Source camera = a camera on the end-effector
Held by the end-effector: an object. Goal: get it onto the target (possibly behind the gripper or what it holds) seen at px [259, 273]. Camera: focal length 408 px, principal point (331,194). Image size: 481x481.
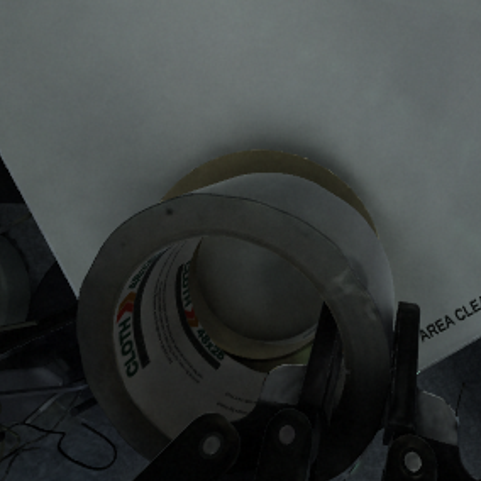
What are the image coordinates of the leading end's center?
(272,291)

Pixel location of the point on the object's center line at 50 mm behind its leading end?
(222,357)

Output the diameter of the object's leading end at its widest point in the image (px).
240 px

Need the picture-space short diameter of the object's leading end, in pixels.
217 px

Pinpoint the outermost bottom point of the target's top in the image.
(258,402)

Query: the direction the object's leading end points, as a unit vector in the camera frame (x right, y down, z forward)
[0.16, -0.17, 0.97]

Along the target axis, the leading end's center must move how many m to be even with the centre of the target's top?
Unclear from nearly end-on: about 0.0020 to 0.0230 m. A look from the side would settle it.

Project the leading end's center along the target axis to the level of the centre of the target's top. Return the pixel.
(277,284)

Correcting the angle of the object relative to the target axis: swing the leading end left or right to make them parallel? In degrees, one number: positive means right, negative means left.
-9

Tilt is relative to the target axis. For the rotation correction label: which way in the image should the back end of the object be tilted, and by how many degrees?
Right, 9°

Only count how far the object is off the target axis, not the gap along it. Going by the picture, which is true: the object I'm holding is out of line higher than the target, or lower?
lower

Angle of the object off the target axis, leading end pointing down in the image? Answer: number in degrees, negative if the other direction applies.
-12
